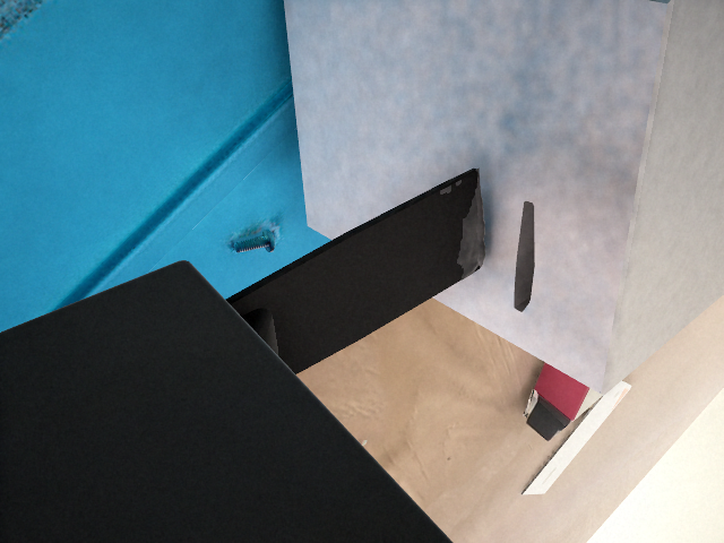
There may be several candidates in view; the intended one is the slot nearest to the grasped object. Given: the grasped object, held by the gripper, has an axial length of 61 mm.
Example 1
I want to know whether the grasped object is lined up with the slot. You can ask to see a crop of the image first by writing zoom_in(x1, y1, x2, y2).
zoom_in(230, 0, 670, 440)
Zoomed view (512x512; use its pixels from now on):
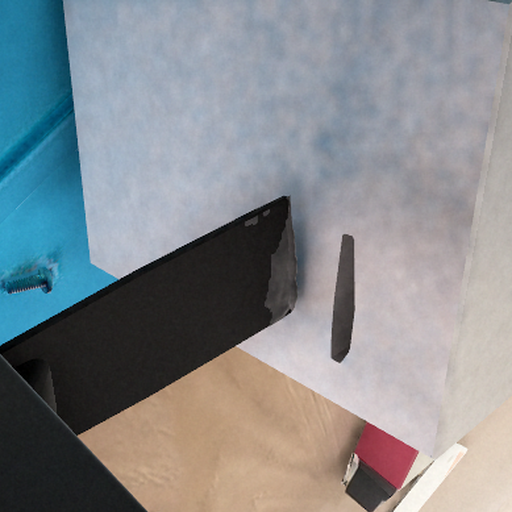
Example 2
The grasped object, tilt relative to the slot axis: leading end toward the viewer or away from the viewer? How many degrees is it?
toward, 1.2°
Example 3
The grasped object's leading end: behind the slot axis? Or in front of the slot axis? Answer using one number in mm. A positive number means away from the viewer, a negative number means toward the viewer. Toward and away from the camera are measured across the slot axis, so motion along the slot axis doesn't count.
2
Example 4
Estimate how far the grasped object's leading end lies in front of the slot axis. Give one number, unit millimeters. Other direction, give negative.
-2
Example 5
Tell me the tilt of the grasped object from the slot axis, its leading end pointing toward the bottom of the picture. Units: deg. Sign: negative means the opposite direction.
-0.1
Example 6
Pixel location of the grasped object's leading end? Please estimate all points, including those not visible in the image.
(296, 254)
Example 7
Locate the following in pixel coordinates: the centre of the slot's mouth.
(344, 302)
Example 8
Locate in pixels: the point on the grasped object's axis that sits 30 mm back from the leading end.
(66, 382)
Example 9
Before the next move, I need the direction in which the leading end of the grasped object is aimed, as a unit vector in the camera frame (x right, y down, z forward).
[0.76, -0.41, 0.51]
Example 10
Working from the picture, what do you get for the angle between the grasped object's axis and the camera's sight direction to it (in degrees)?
49.4°
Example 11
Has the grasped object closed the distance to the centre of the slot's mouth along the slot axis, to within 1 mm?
yes
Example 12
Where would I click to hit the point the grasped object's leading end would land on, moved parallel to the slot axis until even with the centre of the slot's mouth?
(301, 252)
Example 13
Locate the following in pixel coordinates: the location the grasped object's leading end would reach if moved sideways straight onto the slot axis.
(340, 304)
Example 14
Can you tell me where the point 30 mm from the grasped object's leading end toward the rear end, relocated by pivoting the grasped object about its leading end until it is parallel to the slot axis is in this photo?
(69, 379)
